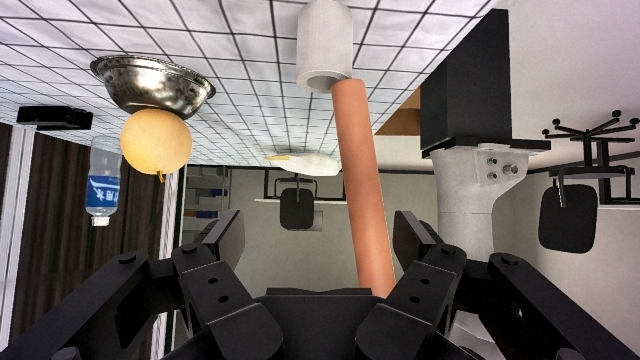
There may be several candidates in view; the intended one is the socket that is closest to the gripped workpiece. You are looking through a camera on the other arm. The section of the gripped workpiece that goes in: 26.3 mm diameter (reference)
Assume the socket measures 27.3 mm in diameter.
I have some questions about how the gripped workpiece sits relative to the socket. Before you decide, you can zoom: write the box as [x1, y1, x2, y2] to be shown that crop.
[240, 50, 410, 220]
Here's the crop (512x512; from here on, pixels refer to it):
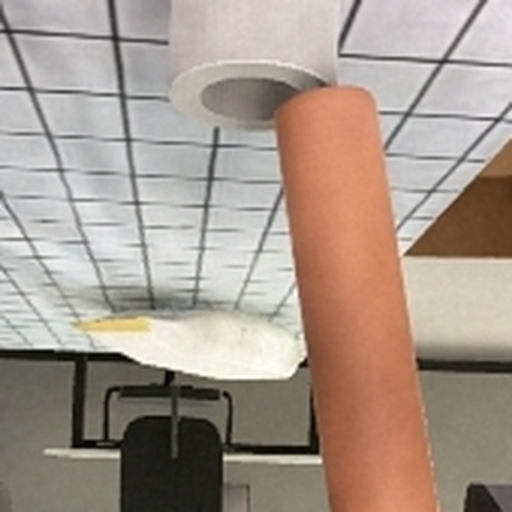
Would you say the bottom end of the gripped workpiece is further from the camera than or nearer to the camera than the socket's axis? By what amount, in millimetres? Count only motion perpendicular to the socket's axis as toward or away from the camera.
nearer, 4.0 mm
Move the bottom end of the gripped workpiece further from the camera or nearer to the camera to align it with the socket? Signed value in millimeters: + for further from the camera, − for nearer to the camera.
4.0
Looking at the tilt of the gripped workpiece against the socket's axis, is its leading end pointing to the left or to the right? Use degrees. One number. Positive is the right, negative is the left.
-10
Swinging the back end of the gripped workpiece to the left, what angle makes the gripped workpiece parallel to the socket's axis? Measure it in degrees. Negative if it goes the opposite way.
10
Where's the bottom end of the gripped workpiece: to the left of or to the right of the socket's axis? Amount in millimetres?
right, 18.1 mm
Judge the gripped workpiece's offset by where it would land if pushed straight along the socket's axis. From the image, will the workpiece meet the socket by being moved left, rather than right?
Yes
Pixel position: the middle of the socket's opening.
(252, 100)
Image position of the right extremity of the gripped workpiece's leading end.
(374, 96)
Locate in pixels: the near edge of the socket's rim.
(250, 76)
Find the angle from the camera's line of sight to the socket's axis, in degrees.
67°
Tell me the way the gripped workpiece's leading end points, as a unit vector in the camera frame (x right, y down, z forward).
[-0.14, -0.99, 0.07]
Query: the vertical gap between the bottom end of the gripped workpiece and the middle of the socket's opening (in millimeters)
2.7 mm
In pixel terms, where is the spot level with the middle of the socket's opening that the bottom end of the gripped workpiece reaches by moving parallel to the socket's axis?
(323, 94)
